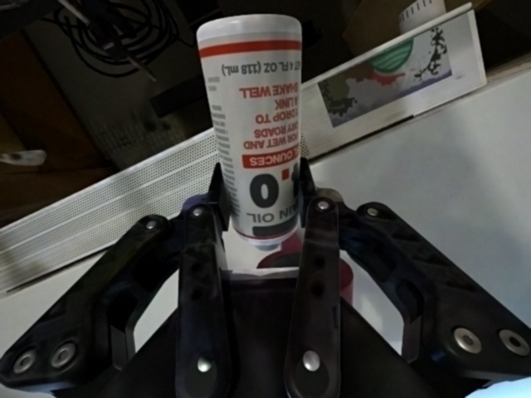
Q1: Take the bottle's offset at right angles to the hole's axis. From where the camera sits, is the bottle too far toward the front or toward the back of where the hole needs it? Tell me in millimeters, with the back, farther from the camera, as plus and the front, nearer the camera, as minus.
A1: -5.2 mm
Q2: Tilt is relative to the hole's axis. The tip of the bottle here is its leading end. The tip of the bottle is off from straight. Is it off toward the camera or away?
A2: away
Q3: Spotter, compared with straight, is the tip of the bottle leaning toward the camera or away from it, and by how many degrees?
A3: Away from the camera, 20°
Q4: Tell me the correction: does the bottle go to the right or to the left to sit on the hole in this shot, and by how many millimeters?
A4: To the right, 23.5 millimeters
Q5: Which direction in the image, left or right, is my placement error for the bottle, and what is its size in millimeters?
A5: Left, 23.5 mm
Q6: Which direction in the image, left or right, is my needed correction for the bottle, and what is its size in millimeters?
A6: Right, 23.5 mm
